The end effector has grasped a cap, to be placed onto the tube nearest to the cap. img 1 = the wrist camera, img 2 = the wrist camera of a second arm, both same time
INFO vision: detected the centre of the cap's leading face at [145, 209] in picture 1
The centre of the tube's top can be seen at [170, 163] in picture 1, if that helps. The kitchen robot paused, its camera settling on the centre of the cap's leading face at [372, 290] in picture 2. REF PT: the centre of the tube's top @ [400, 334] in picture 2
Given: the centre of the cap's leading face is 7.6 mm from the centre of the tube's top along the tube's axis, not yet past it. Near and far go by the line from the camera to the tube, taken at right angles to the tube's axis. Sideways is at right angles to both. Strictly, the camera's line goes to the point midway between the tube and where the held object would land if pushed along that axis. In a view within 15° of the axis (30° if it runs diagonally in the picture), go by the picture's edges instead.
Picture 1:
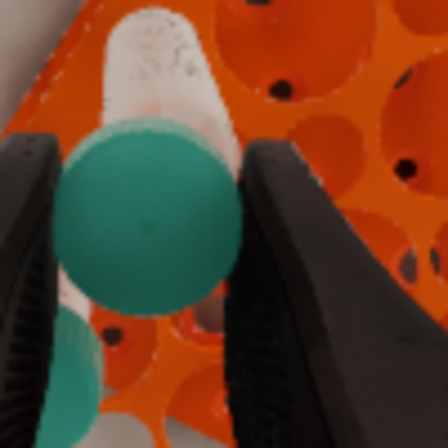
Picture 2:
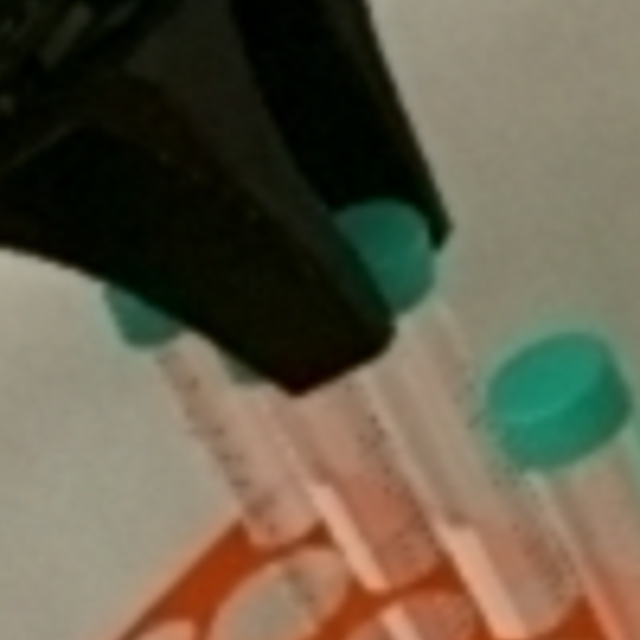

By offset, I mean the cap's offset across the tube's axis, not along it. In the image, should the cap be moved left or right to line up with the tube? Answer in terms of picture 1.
Right
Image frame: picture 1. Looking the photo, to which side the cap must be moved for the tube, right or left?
Right
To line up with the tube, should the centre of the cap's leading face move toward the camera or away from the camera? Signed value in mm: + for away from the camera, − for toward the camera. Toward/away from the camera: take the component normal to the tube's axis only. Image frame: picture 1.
-2.6
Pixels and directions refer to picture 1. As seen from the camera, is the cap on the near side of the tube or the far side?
far
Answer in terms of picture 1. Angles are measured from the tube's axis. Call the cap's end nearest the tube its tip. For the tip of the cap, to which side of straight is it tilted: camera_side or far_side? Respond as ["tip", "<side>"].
["tip", "far_side"]
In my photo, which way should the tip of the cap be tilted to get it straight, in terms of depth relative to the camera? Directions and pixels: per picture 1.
Toward the camera
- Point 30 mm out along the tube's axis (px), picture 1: [186, 263]
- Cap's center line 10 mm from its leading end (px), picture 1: [146, 226]
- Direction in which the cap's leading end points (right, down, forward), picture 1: [0.00, -0.08, 1.00]
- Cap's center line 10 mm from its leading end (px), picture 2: [359, 239]
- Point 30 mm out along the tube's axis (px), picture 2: [330, 187]
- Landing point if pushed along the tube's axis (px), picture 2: [389, 325]
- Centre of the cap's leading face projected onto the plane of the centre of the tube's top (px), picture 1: [143, 187]
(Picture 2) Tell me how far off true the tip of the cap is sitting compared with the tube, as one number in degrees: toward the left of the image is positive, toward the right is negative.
9°
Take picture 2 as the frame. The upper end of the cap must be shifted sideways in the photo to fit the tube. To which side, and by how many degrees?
Left, 9°
